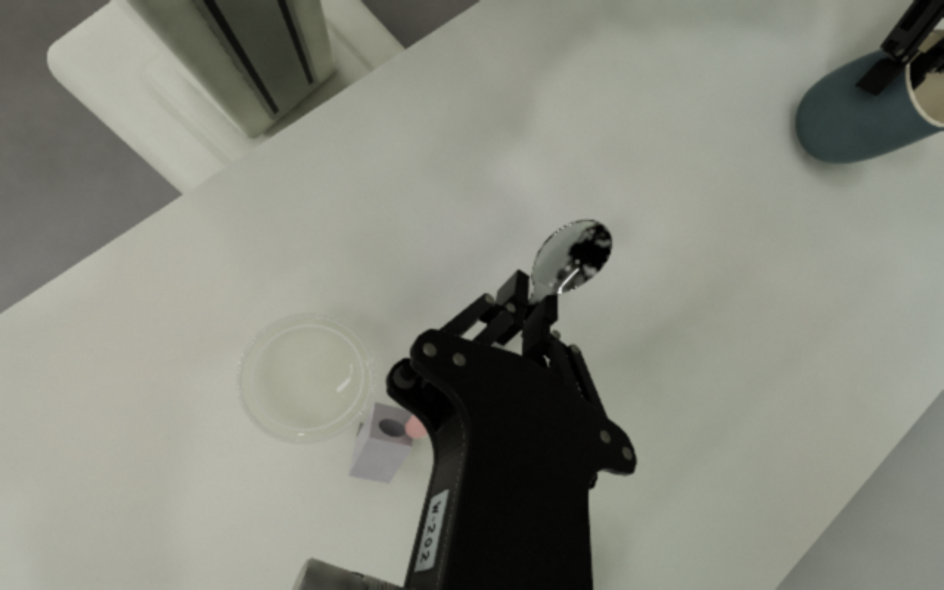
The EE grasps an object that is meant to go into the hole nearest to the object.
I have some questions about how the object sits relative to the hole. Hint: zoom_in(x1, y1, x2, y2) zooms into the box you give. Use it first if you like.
zoom_in(340, 370, 490, 520)
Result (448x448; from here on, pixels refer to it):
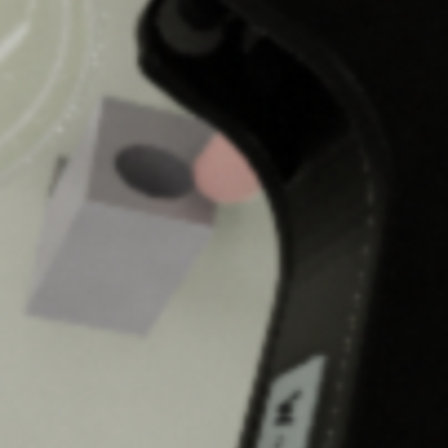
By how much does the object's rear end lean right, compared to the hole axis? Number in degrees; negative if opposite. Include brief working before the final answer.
Leading end at (214, 189)
10 mm back along its center line: (237, 165)
If it were straight, that would be at (232, 160)
The difference has a component of 6.7 px right
At about 5.1 px/mm, that's 6.7 / 5.1 = 1.3 mm
Its rear end leans asin(1.3 / 10) = 7° that way, so its leading end points left
So: +7
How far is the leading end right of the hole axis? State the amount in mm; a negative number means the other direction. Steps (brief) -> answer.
Leading end at (214, 189), hole at (154, 172)
Gap along the axis ≈ 1.7 mm
Pushed straight in, it lands at (211, 194)
Its miss has a component of 59.8 px right
Scale that way ≈ 4.98 px/mm
Offset = 59.8 / 4.98 = 12.0 mm
So: +12.0
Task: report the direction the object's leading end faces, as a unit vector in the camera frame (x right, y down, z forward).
[-0.53, 0.67, 0.52]
